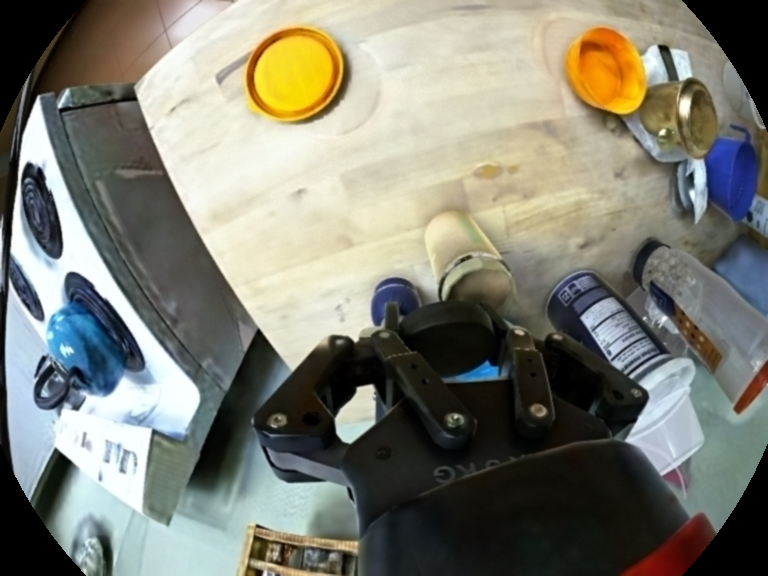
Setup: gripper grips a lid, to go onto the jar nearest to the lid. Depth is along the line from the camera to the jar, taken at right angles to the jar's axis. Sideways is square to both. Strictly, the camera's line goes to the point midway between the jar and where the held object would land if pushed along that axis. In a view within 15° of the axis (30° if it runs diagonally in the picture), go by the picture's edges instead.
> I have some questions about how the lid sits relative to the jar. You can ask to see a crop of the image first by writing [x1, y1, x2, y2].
[300, 160, 590, 450]
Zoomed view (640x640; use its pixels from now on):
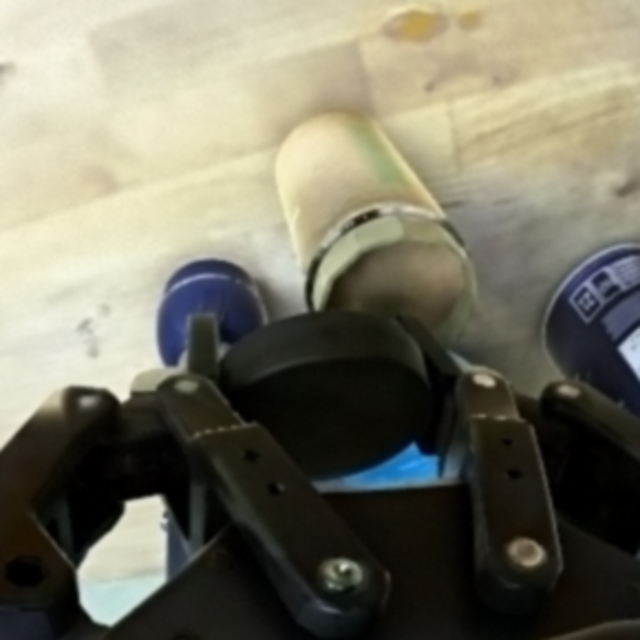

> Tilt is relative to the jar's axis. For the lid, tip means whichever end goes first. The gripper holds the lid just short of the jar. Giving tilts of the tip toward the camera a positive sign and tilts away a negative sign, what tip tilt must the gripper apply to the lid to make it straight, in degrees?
-9.3°

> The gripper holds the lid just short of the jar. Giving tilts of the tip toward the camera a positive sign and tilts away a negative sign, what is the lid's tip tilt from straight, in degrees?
+9.3°

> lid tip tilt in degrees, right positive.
3.2

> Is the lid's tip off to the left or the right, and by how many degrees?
The right, 3.2°

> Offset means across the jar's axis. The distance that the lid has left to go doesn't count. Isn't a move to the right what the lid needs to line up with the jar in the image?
Yes
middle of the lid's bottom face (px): (317, 383)
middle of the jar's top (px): (400, 308)
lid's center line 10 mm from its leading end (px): (322, 418)
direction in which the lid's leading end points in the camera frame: [0.02, -0.68, 0.73]
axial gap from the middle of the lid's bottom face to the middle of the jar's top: 20.8 mm
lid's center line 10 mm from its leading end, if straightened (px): (323, 413)
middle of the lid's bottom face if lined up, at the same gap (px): (421, 359)
